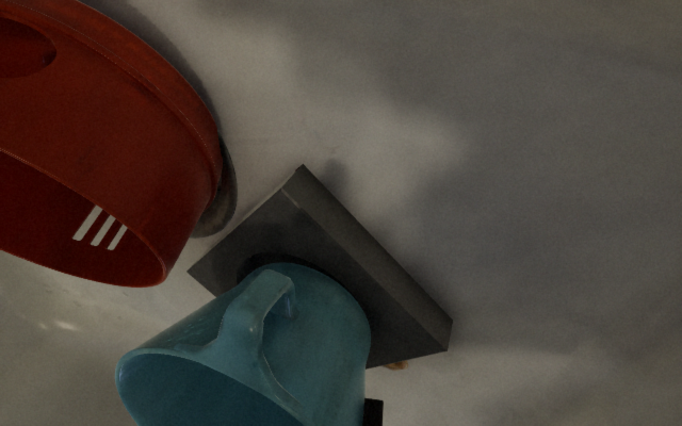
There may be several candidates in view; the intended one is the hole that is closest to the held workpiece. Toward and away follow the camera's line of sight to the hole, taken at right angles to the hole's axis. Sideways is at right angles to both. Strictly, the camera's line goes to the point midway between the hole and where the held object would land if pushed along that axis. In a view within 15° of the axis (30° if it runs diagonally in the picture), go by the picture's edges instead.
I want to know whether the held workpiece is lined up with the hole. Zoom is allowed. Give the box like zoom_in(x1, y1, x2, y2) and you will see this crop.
zoom_in(180, 116, 490, 426)
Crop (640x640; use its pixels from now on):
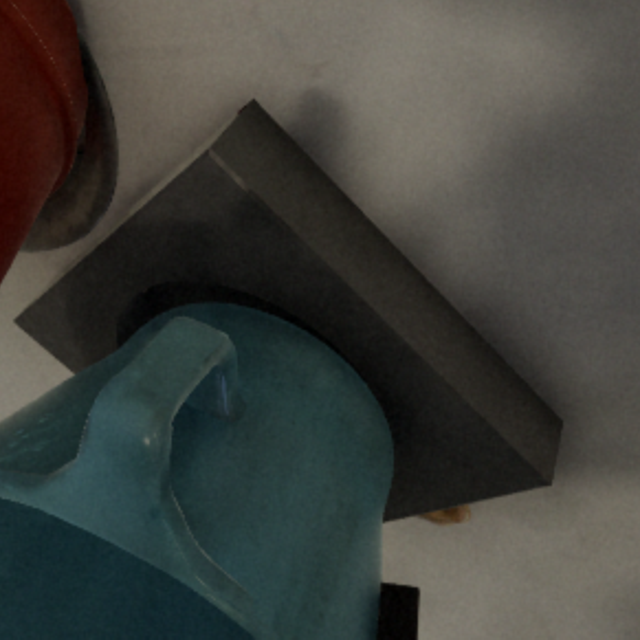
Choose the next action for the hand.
Swing the held workpiece's rear end 6 degrees farther from the camera, pivoting on its leading end. Shift the held workpiece 5.0 mm left and 3.7 mm farther from the camera. Then push it straight in.
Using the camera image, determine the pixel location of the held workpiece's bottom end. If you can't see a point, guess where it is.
(260, 411)
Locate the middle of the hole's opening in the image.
(245, 394)
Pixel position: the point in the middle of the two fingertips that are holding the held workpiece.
(367, 612)
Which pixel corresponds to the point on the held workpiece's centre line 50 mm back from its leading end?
(147, 603)
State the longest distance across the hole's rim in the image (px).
301 px
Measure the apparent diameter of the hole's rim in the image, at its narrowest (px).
163 px
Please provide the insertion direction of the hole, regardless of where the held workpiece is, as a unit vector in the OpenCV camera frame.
[0.36, -0.58, 0.73]
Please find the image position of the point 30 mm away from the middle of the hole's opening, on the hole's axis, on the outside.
(184, 500)
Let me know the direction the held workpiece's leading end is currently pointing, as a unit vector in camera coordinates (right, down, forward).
[0.35, -0.50, 0.79]
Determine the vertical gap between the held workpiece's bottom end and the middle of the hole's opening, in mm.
4.3 mm
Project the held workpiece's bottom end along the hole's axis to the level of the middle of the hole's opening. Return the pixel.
(267, 397)
